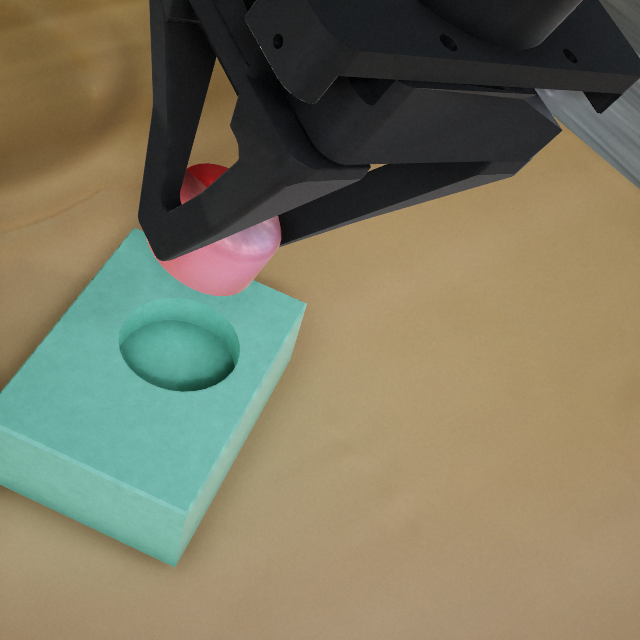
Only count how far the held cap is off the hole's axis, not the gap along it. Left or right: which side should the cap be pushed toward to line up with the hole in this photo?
left
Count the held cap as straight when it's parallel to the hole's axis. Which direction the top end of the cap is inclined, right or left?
It is inclined to the right.
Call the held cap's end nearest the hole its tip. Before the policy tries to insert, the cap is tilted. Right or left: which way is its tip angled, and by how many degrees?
Left, 19.7 degrees
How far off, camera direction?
10.8 mm too far from the camera.
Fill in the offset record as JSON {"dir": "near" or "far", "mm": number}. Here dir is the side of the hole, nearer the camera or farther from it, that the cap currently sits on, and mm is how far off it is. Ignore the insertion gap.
{"dir": "far", "mm": 10.8}
